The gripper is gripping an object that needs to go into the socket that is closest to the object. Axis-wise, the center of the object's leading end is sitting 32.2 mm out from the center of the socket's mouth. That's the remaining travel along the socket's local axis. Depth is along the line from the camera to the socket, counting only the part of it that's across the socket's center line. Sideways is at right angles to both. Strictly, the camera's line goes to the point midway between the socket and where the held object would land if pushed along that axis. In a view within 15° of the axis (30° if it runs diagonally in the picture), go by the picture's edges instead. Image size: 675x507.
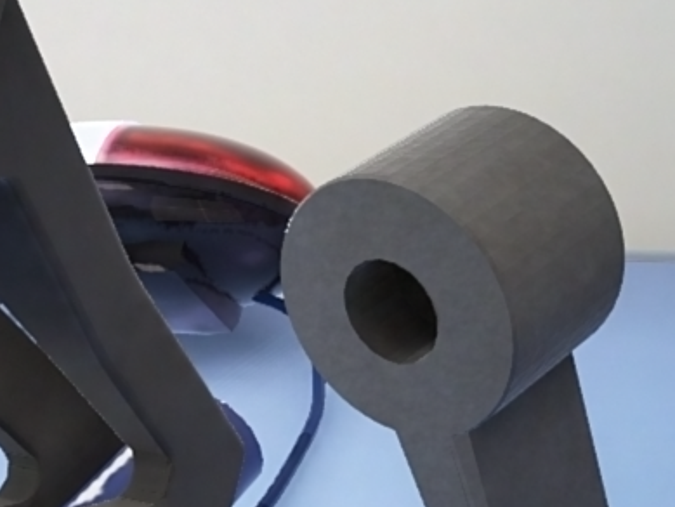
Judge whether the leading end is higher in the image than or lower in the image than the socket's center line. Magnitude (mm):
lower, 0.4 mm
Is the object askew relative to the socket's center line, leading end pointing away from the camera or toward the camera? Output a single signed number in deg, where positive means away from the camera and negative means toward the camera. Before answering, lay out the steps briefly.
If it were straight, the object would be seen about 54° from end-on
It's seen about 54° from end-on
Its rear end leans 54 - 54 = 0°
Answer: 0
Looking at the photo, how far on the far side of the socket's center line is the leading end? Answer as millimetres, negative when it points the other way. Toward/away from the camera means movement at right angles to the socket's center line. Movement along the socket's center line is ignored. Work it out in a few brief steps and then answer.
Leading end at (221, 432), socket at (389, 312)
Gap along the axis ≈ 32.2 mm
Pushed straight in, it lands at (381, 321)
Its miss has a component of 11.6 px away from the camera
Scale that way ≈ 5.37 px/mm
Offset = 11.6 / 5.37 = 2.2 mm
Answer: 2.2
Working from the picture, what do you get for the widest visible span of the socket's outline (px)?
114 px
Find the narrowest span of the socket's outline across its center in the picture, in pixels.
81 px
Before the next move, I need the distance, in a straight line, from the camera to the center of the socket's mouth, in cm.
19.4 cm
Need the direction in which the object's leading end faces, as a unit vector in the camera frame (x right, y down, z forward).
[0.59, -0.59, 0.55]
